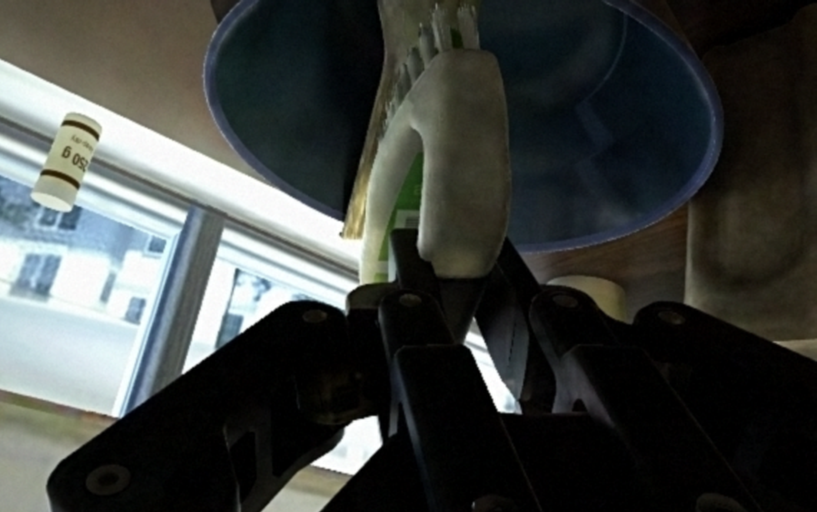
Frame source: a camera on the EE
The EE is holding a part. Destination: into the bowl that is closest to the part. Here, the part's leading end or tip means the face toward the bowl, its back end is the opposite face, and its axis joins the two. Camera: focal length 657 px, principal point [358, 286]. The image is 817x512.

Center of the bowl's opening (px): [444, 153]
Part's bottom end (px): [431, 132]
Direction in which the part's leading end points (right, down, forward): [0.00, -0.87, 0.50]
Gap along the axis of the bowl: 14 mm
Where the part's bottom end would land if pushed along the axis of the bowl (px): [439, 93]
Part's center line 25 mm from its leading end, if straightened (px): [416, 205]
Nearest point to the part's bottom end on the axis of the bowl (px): [438, 188]

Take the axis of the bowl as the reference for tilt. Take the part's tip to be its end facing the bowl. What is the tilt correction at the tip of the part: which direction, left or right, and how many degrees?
Right, 12°

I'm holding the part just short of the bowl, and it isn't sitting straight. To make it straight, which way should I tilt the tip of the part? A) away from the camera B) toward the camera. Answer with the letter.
B

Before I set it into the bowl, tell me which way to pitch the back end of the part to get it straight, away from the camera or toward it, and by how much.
Away from the camera by 11°

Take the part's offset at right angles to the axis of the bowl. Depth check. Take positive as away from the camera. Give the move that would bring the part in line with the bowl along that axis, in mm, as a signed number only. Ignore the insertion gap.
+34
